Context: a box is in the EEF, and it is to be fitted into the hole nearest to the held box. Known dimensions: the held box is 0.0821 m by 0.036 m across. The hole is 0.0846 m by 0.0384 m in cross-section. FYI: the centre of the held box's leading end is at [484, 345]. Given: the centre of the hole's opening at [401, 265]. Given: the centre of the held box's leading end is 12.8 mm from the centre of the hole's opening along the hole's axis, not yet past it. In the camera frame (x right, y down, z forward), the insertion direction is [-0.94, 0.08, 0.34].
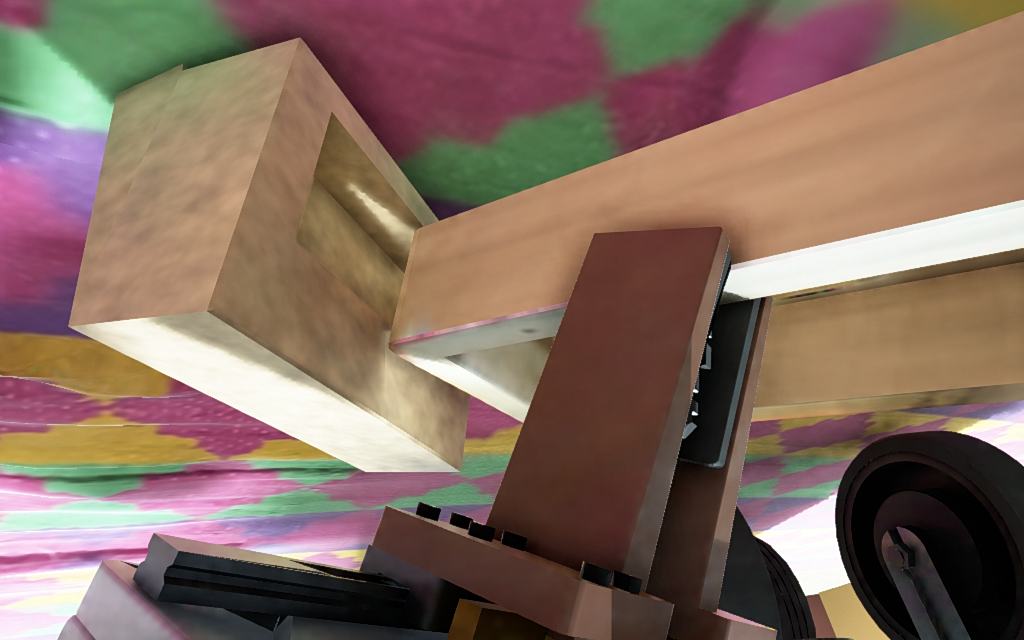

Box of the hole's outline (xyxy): [294, 111, 467, 382]
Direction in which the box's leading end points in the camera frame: [-0.79, 0.17, 0.59]
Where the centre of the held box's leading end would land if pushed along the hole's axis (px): [448, 348]
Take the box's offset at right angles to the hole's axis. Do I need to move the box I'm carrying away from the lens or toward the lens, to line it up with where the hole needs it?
I need to move it toward the lens.
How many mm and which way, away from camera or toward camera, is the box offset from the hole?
25.6 mm away from the camera.
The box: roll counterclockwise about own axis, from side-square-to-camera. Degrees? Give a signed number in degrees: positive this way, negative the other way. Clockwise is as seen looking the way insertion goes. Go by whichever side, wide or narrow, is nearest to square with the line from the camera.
-30
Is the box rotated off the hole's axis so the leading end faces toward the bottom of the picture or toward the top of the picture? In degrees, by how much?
Down, 6°
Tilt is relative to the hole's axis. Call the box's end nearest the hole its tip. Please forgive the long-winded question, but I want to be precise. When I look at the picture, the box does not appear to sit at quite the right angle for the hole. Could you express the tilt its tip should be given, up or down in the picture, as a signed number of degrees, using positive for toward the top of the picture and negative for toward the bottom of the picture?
+6°
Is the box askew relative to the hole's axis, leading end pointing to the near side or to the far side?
Far side
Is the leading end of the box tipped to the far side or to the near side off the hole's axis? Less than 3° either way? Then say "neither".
Far side
